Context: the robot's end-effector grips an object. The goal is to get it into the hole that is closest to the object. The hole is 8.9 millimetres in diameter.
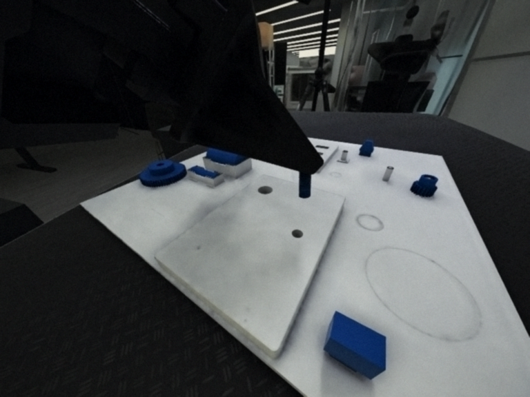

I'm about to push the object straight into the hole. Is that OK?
Not yet. Tilt the object's top 5° to the right and 9° nearer to the camera, pivoting on its leading end. Shift the object 2.0 mm to the left and 3.6 mm nearer to the camera. Then guide it straight in.
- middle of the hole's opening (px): (297, 233)
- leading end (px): (304, 195)
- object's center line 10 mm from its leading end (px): (304, 182)
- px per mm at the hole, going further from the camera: 0.9
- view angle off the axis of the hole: 44°
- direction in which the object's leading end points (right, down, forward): [0.08, 0.90, 0.43]
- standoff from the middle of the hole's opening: 35.3 mm
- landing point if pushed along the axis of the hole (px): (300, 230)
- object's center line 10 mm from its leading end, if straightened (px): (306, 183)
